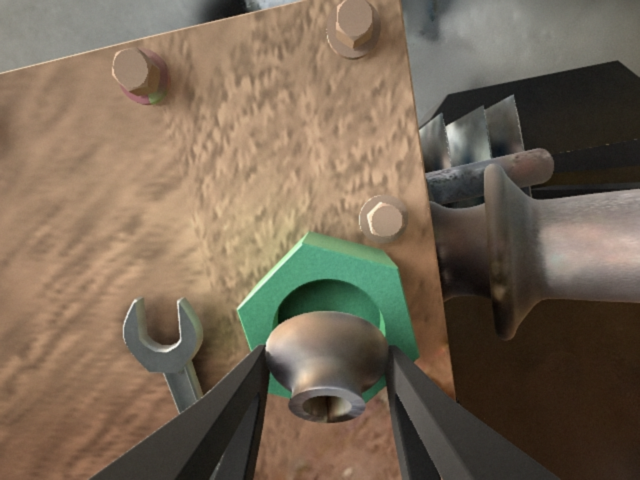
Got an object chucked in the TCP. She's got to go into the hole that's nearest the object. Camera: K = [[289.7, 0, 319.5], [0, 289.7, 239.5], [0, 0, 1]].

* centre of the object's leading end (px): (326,346)
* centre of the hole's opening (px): (328,333)
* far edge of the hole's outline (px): (326,384)
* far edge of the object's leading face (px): (324,376)
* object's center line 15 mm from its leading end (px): (326,389)
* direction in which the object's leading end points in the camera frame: [0.02, -0.60, 0.80]
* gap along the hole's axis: 10.9 mm
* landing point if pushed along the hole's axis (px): (327,332)
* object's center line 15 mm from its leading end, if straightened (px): (325,372)

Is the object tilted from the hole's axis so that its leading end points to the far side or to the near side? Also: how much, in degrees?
near side, 28°

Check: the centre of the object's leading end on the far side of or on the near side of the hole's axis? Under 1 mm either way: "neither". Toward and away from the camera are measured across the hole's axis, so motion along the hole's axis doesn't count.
neither

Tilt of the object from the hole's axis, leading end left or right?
left

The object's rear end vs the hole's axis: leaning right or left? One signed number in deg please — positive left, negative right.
-2

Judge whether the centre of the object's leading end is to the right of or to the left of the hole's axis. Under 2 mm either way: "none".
none
